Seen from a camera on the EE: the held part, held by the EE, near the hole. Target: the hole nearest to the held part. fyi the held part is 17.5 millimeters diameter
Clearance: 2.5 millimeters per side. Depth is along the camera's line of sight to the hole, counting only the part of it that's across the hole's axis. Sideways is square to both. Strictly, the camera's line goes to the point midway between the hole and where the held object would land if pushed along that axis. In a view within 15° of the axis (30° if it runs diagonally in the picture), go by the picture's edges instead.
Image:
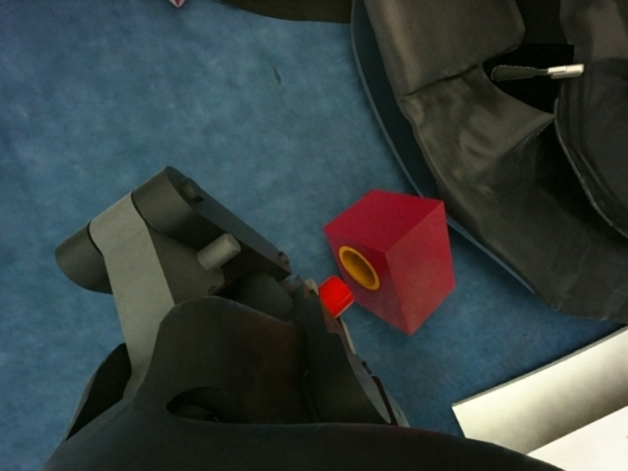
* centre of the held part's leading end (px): x=342, y=288
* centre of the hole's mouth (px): x=358, y=268
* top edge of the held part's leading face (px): x=331, y=275
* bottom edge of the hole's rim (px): x=373, y=285
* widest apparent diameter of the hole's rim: 45 px
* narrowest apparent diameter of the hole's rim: 18 px
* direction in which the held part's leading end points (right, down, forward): [0.75, -0.57, 0.34]
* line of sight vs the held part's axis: 72°
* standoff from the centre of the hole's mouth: 10 mm
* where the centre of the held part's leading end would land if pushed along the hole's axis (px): x=355, y=277
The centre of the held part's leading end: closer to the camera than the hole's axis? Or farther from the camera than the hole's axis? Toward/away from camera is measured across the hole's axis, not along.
farther
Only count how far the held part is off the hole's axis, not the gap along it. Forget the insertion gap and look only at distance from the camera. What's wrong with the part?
Too far from the camera.
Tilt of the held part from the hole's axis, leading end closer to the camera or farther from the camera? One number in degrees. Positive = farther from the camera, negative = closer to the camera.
-1
